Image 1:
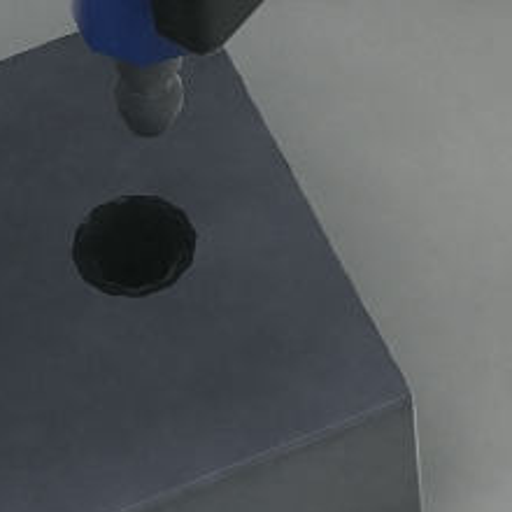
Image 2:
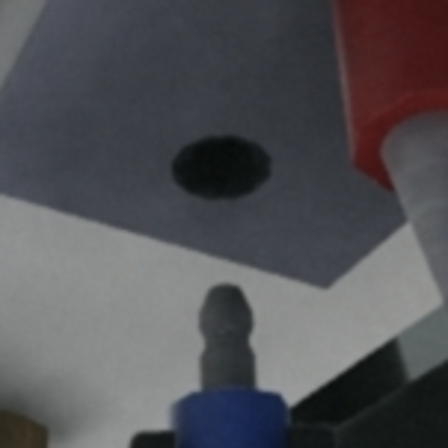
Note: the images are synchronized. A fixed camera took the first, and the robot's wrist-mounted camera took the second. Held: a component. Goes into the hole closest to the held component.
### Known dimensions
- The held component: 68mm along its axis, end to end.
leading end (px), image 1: (149, 124)
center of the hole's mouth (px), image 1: (134, 245)
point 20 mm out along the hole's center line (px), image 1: (115, 147)
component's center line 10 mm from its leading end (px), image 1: (147, 64)
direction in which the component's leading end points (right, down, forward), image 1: [0.00, 0.62, 0.79]
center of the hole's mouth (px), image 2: (221, 169)
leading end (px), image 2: (224, 289)
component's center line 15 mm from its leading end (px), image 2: (228, 385)
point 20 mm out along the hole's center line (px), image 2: (226, 278)
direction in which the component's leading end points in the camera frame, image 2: [-0.03, -0.92, 0.39]
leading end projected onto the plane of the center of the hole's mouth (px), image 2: (220, 193)
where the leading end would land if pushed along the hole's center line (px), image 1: (164, 213)

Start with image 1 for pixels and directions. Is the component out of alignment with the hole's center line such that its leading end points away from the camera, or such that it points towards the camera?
towards

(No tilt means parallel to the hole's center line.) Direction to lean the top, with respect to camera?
Toward the camera.

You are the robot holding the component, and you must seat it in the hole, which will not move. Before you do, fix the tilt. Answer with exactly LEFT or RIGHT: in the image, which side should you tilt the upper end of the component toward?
LEFT

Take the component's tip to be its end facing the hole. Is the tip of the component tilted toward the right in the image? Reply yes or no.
no

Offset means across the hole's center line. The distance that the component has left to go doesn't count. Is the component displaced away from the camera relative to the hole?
Yes
